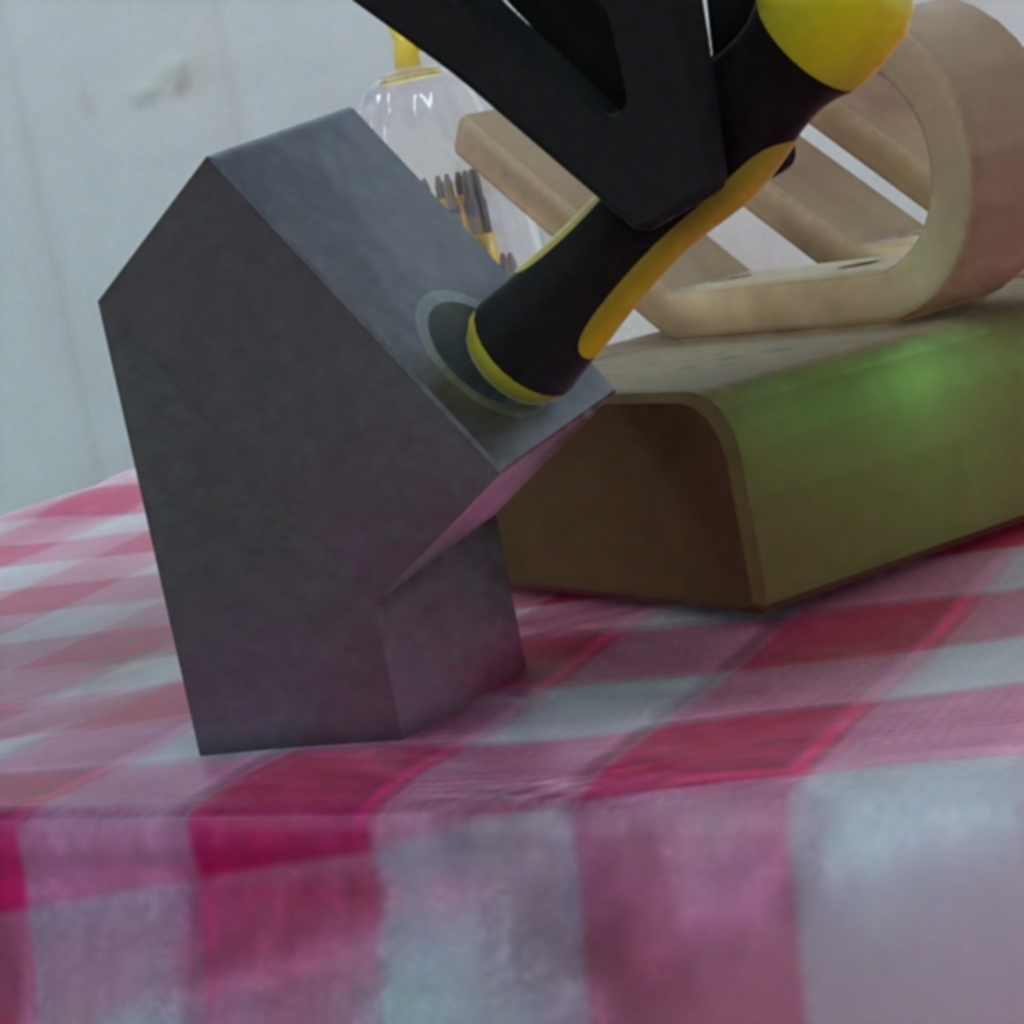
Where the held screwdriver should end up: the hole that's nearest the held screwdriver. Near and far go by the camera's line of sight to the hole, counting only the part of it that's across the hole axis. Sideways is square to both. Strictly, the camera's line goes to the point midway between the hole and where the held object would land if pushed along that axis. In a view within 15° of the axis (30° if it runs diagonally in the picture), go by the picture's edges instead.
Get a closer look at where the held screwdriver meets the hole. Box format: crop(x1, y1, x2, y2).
crop(330, 30, 830, 530)
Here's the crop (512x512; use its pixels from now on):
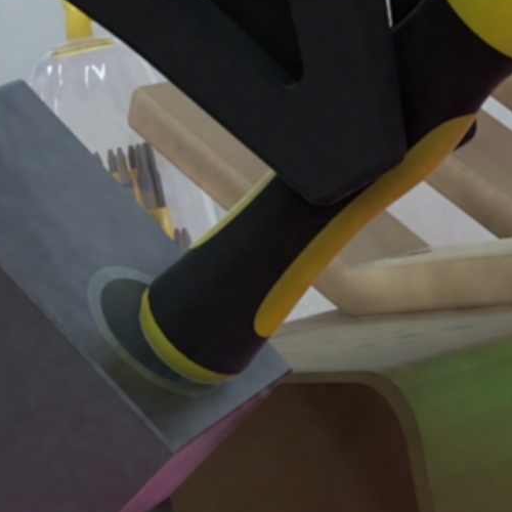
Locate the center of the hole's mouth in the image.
[156, 330]
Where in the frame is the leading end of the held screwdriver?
[180, 345]
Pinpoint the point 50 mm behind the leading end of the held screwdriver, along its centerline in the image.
[396, 112]
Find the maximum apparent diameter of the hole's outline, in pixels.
138 px
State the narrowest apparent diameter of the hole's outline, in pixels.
70 px
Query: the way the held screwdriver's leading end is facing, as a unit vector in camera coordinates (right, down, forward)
[-0.57, 0.57, 0.59]
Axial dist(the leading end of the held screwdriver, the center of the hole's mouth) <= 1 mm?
yes
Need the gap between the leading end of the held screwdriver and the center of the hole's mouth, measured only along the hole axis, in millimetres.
0.4 mm
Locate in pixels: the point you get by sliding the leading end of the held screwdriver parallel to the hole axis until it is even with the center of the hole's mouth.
[178, 347]
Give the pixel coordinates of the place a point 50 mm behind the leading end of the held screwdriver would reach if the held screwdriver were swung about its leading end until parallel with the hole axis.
[403, 105]
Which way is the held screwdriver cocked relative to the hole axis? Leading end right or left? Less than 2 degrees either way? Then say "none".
none
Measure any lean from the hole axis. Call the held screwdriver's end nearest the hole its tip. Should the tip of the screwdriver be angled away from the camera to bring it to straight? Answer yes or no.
no
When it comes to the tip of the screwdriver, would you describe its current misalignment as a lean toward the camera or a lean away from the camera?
Away
